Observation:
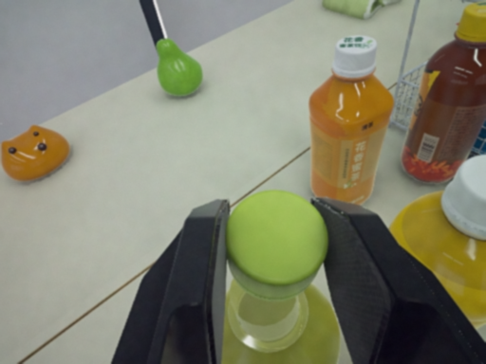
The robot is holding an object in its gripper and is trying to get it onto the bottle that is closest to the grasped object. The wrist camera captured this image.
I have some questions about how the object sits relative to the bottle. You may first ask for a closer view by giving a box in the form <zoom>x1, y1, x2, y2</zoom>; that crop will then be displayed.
<zoom>170, 154, 380, 364</zoom>
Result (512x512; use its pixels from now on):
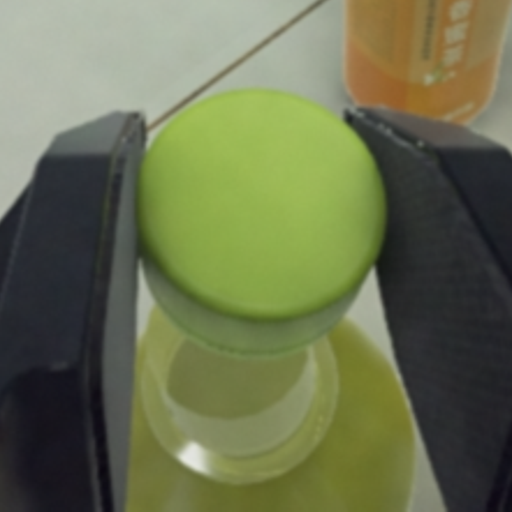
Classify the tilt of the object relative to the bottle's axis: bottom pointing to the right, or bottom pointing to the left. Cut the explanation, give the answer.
Left
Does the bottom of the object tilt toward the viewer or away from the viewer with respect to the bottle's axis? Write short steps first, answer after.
Bottom at [250, 246]
10 mm back along its center line: [255, 217]
If it were straight, that would be at [242, 205]
The difference has a component of 13.5 px toward the viewer
At about 7.0 px/mm, that's 13.5 / 7.0 = 1.9 mm
Its tail end leans asin(1.9 / 10) = 11° that way, so its bottom points away from the viewer
Final answer: Away
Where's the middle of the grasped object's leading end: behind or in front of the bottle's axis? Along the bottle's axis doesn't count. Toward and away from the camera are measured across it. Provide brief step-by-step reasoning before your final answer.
Bottom at [250, 246], bottle at [227, 332]
Gap along the axis ≈ 15.7 mm
Pushed straight on, it lands at [259, 299]
Its miss has a component of 25.3 px away from the viewer
Scale that way ≈ 6.5 px/mm
Offset = 25.3 / 6.5 = 3.9 mm
Final answer: Behind
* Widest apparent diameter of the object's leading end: 223 px
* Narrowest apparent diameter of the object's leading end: 209 px
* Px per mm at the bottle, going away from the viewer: 6.7
